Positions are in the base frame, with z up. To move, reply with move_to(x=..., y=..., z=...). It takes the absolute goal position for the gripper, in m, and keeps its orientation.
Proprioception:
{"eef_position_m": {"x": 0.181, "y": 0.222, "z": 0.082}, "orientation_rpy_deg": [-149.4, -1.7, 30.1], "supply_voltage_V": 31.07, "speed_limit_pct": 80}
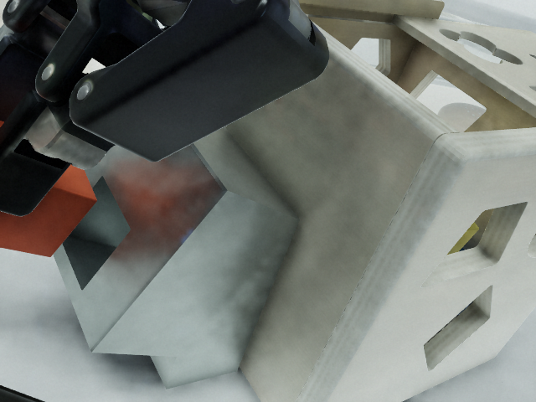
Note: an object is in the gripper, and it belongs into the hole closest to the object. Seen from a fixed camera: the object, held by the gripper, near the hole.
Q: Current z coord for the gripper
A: 0.082 m

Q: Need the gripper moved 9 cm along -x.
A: move_to(x=0.091, y=0.222, z=0.082)
